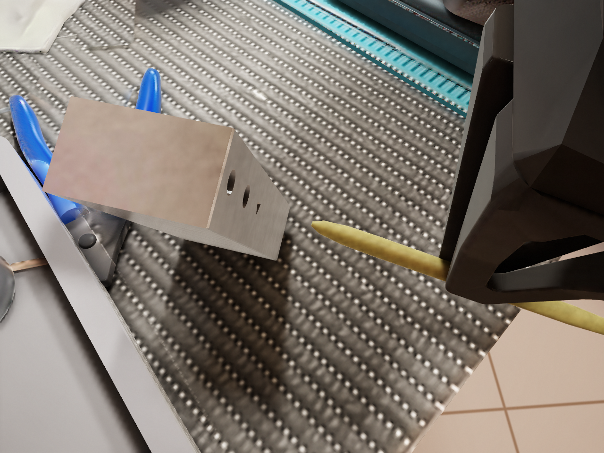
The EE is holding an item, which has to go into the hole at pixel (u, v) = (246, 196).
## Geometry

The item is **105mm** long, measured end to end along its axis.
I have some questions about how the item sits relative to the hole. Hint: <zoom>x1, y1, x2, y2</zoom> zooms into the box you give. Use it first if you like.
<zoom>230, 80, 450, 300</zoom>
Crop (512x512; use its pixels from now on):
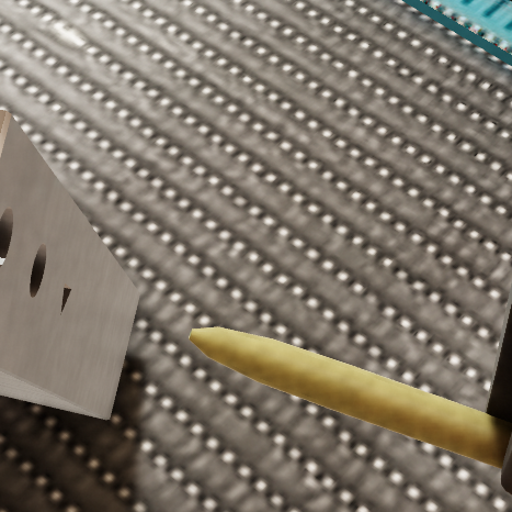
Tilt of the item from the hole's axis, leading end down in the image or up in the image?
up
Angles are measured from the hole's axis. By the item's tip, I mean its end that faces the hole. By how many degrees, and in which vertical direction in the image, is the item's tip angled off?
7.1° up
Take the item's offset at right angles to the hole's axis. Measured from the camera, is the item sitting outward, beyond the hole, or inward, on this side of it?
Outward
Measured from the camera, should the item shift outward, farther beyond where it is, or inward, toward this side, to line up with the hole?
Inward
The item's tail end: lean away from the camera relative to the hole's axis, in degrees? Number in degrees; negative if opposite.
13.9
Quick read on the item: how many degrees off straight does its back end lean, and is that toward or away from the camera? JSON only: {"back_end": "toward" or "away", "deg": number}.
{"back_end": "away", "deg": 13.9}
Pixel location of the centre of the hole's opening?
(38, 270)
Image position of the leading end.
(190, 334)
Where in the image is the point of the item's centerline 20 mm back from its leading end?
(332, 384)
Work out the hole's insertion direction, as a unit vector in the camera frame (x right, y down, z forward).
[-0.97, -0.21, 0.14]
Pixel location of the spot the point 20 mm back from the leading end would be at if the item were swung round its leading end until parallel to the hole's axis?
(342, 367)
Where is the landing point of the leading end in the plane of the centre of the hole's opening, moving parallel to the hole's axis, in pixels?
(44, 302)
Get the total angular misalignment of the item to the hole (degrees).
15.6
